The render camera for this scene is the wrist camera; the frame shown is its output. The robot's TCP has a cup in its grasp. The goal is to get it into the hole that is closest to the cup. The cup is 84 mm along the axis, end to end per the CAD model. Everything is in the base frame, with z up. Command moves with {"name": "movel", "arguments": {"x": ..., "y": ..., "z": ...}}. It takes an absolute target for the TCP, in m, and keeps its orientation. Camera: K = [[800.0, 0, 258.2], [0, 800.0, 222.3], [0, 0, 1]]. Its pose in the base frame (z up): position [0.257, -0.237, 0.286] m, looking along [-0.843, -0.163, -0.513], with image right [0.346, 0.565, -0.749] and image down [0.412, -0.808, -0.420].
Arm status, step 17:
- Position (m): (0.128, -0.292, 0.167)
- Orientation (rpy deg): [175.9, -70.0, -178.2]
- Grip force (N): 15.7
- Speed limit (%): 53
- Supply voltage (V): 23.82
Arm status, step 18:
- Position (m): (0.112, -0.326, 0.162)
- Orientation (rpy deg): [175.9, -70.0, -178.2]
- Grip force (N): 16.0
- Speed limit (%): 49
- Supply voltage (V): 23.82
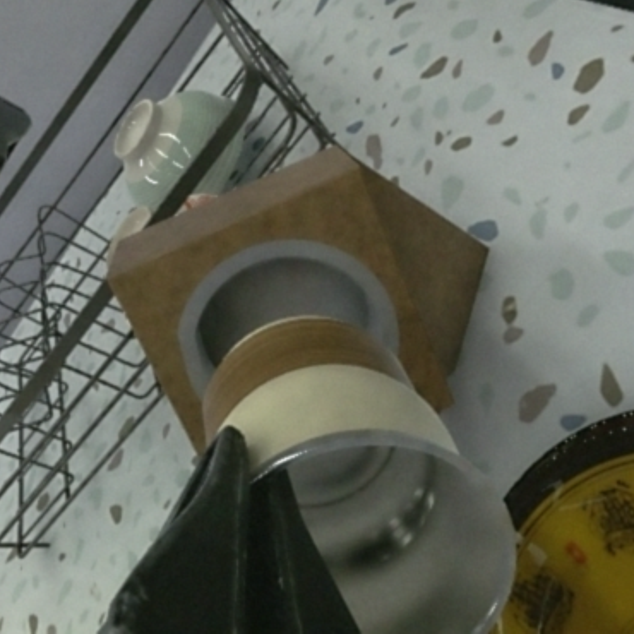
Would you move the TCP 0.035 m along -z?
{"name": "movel", "arguments": {"x": 0.112, "y": -0.326, "z": 0.127}}

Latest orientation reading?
[175.9, -70.0, -178.2]

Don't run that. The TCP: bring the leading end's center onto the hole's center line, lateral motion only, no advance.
{"name": "movel", "arguments": {"x": 0.110, "y": -0.322, "z": 0.167}}
